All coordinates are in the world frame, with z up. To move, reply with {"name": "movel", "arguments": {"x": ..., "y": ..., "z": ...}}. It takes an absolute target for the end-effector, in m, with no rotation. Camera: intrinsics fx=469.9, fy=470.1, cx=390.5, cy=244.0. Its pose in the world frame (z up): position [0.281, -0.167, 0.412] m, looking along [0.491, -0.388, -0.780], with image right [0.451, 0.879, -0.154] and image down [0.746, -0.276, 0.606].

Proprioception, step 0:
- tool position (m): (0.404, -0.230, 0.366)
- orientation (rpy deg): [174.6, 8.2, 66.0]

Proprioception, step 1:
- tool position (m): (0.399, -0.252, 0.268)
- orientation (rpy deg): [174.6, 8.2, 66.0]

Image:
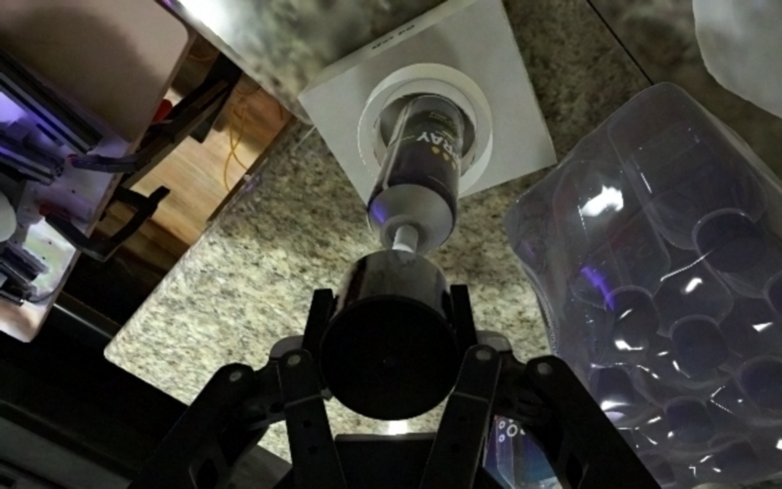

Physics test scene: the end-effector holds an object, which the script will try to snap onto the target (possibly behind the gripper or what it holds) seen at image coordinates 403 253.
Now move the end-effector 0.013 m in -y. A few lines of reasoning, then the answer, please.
Now at (0.399, -0.252, 0.268)
Move by (0.000, -0.013, 0.000)
x: 0.399 + 0.000 = 0.399
y: -0.252 - 0.013 = -0.265
z: 0.268 + 0.000 = 0.268
Answer: {"name": "movel", "arguments": {"x": 0.399, "y": -0.265, "z": 0.268}}
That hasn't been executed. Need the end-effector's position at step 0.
(0.404, -0.230, 0.366)
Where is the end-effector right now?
(0.399, -0.252, 0.268)
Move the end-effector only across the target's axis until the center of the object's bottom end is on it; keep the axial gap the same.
{"name": "movel", "arguments": {"x": 0.401, "y": -0.254, "z": 0.268}}
